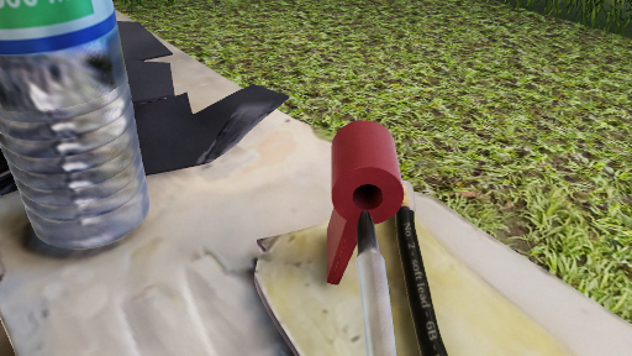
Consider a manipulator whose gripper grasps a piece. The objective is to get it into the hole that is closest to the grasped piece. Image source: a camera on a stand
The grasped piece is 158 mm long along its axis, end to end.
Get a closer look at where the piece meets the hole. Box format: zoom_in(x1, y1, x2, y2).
zoom_in(310, 140, 440, 270)
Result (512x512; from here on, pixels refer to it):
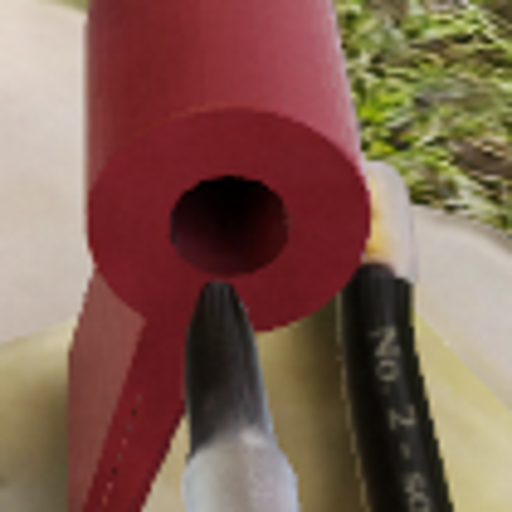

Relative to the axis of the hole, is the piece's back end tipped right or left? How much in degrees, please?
0°

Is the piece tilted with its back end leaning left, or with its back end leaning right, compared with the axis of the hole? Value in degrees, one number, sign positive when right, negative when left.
0

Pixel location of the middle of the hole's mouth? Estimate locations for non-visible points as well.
[228, 227]

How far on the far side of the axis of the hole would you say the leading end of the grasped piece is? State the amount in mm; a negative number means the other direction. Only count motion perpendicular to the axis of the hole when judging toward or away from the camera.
2.0

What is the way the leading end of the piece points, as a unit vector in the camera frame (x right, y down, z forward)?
[-0.01, -0.68, 0.73]

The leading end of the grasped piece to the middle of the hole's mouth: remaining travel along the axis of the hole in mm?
7.5 mm

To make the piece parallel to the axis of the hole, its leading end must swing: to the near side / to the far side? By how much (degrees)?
far side, 9°

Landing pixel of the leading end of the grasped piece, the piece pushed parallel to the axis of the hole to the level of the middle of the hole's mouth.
[213, 244]

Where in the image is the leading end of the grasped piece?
[217, 290]

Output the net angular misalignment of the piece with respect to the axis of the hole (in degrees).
9°
